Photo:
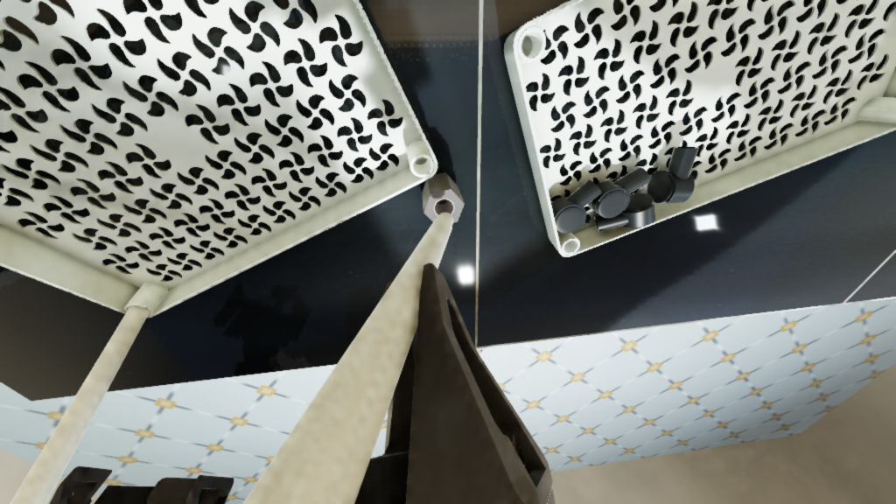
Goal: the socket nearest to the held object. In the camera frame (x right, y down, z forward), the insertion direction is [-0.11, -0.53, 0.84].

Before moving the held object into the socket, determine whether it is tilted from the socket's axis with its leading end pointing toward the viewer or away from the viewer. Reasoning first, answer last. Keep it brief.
Leading end at [445, 220]
50 mm back along its center line: [435, 239]
If it were straight, that would be at [453, 254]
The difference has a component of 16.4 px toward the viewer
At about 1.38 px/mm, that's 16.4 / 1.38 = 11.9 mm
Its back end leans asin(11.9 / 50) = 14° that way, so its leading end points away from the viewer
Answer: Away
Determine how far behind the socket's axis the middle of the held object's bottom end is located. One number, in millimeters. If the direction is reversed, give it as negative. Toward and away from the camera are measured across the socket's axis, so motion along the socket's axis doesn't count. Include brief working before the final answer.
Leading end at [445, 220], socket at [444, 208]
Gap along the axis ≈ 18.3 mm
Pushed straight in, it lands at [443, 210]
Its miss has a component of 2.1 px away from the viewer
Scale that way ≈ 1.11 px/mm
Offset = 2.1 / 1.11 = 1.9 mm
Answer: 1.9
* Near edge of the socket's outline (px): [442, 199]
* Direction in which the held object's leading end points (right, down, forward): [0.11, -0.35, 0.93]
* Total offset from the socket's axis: 2.2 mm
